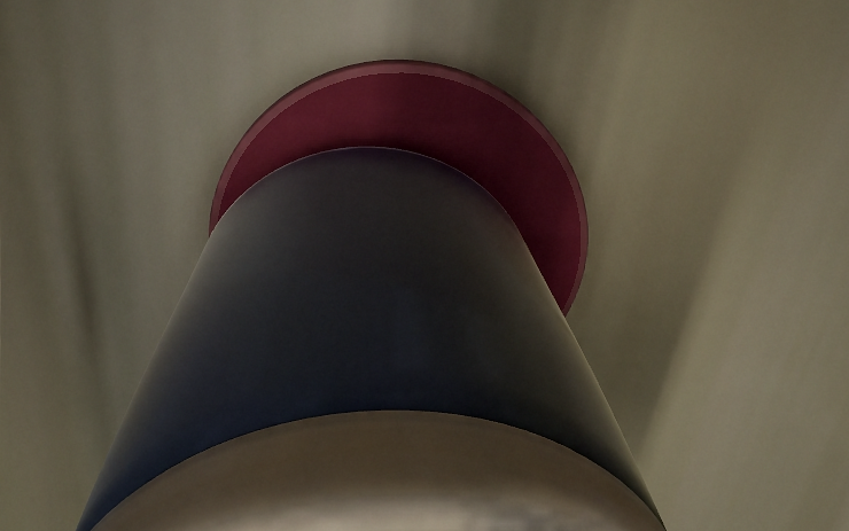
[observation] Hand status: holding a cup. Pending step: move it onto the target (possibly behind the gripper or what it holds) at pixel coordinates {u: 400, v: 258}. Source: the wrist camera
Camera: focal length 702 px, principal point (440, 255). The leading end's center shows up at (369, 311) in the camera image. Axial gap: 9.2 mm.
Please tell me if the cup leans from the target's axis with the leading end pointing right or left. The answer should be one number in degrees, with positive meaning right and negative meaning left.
-1

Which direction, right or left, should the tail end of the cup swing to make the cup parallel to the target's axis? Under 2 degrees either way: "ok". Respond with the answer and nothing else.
ok

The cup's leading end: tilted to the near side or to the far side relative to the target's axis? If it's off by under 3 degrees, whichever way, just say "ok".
ok

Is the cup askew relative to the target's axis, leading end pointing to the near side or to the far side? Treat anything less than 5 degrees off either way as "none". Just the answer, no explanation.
none

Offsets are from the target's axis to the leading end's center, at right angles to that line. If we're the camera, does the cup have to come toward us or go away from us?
toward us

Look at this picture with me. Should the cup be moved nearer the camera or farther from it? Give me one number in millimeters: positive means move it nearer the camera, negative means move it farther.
+9.3 mm

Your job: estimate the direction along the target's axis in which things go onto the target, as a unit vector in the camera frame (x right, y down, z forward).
[-0.08, -0.44, 0.89]

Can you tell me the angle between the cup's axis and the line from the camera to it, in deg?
30

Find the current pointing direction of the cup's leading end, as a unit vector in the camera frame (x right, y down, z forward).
[-0.10, -0.43, 0.90]

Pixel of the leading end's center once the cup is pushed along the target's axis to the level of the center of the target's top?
(369, 292)

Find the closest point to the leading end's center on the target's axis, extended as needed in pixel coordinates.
(401, 276)
